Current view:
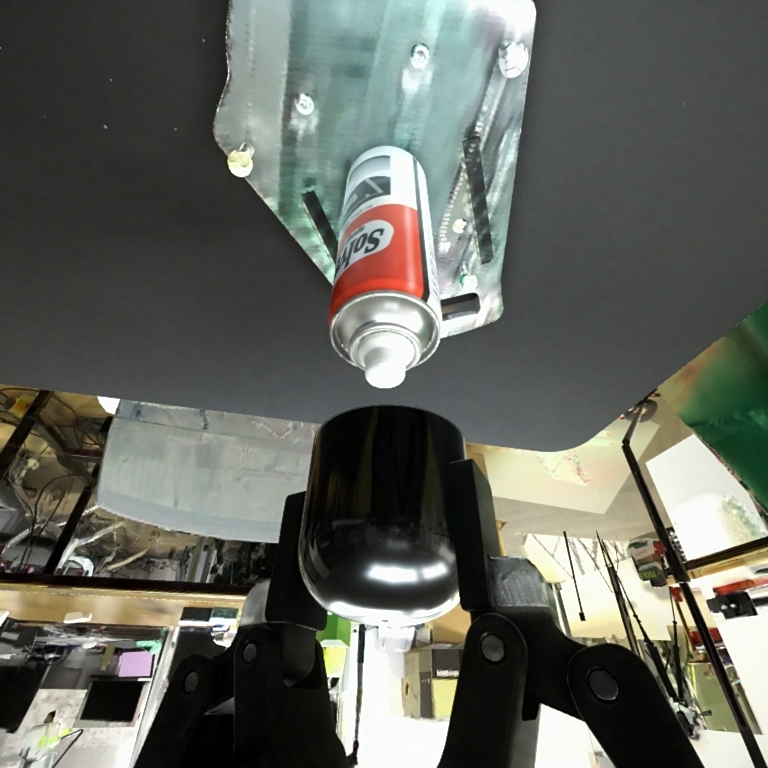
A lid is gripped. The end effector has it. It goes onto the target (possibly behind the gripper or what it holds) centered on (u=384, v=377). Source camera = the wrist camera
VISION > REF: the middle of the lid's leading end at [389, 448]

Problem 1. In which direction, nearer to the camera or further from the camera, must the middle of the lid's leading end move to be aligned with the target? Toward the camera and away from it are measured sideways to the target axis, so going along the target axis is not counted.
Further
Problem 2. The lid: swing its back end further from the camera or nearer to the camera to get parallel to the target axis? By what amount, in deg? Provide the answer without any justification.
Further, 1 deg
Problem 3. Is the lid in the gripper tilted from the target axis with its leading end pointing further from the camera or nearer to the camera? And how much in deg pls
Further, 1 deg
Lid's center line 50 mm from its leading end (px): [385, 609]
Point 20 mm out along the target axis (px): [384, 417]
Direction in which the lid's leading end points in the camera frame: [0.03, -0.77, 0.63]
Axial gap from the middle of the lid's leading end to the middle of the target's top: 35.7 mm
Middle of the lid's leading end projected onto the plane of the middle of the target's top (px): [389, 370]
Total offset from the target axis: 4.9 mm
